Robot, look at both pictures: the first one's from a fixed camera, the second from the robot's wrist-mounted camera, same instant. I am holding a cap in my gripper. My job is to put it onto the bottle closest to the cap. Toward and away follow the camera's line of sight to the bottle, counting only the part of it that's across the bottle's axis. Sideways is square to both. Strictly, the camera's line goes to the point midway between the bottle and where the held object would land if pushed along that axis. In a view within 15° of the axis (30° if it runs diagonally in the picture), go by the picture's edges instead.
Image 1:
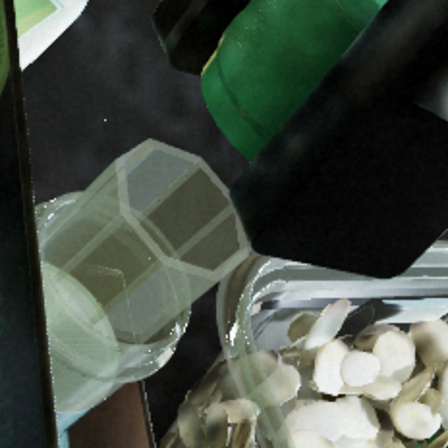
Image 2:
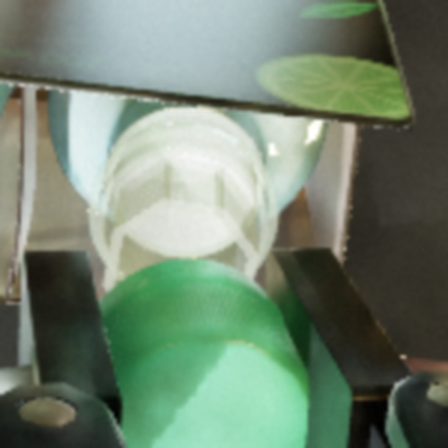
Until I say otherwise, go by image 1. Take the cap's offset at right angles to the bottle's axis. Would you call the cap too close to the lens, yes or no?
No
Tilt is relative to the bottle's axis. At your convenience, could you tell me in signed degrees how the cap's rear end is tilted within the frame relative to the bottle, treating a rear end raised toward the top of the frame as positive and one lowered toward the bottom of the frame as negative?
+8°
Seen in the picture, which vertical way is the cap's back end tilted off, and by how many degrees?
Up, 8°
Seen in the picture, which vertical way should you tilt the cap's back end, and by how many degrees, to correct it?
Down, 8°
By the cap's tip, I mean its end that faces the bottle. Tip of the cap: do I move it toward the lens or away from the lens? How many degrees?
Away from the lens, 5°
